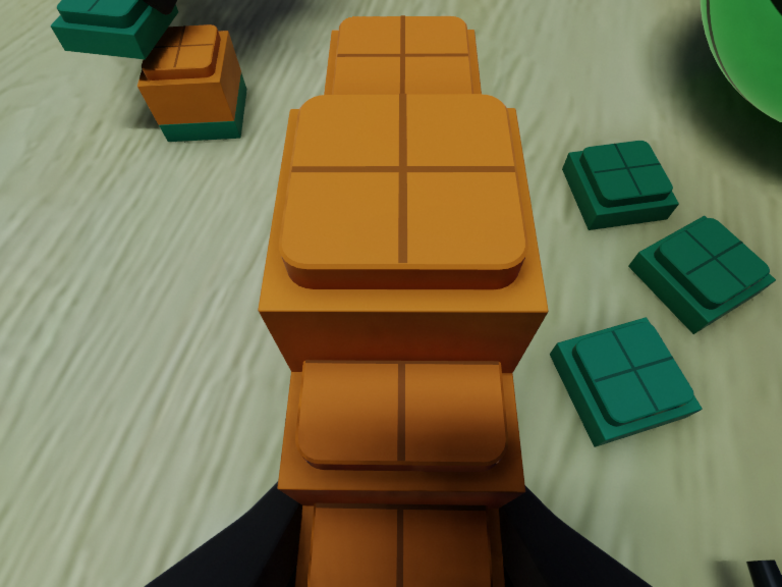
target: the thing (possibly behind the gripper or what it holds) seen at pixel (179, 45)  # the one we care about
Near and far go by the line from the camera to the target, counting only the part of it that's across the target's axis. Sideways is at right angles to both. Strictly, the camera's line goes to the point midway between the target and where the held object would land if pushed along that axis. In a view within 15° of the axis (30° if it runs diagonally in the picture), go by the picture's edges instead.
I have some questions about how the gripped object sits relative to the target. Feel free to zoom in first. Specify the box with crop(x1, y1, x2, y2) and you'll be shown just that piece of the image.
crop(0, 0, 320, 320)
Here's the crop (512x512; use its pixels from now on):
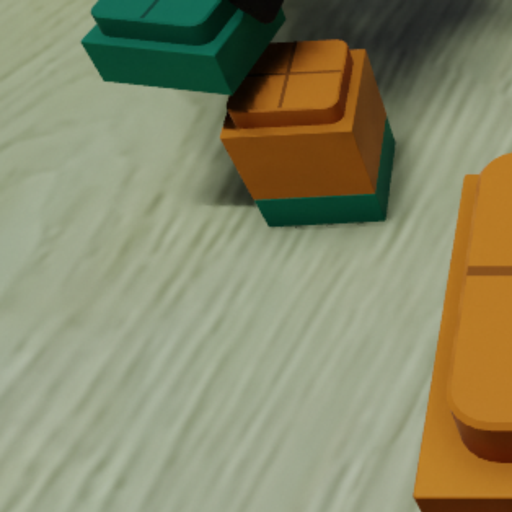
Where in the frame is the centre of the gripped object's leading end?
(198, 49)
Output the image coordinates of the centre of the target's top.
(287, 73)
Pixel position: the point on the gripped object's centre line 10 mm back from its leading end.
(178, 6)
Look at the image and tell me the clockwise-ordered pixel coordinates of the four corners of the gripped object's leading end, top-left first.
(167, 7), (286, 19), (232, 95), (103, 81)
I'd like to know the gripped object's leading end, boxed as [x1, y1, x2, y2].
[103, 7, 286, 95]
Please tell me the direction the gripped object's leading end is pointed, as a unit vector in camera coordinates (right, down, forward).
[0.00, 0.52, 0.85]
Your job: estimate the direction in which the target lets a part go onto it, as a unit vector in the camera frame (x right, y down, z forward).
[0.02, 0.48, 0.87]
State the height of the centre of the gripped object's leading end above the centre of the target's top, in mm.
5 mm
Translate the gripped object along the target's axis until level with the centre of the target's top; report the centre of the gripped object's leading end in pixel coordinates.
(208, 69)
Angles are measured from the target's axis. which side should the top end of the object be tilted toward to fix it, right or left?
left
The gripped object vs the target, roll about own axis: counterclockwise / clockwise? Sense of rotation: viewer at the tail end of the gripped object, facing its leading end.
Clockwise
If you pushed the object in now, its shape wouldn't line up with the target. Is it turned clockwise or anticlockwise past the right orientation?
It's turned clockwise past it.
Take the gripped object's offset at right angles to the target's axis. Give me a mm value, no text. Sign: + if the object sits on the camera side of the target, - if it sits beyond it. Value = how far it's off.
-11
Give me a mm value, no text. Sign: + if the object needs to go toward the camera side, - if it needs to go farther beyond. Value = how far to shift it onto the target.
11
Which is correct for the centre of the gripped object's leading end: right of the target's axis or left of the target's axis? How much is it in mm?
Left, 17 mm
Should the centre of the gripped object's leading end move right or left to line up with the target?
Right
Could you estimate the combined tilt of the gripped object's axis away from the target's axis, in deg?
3 deg
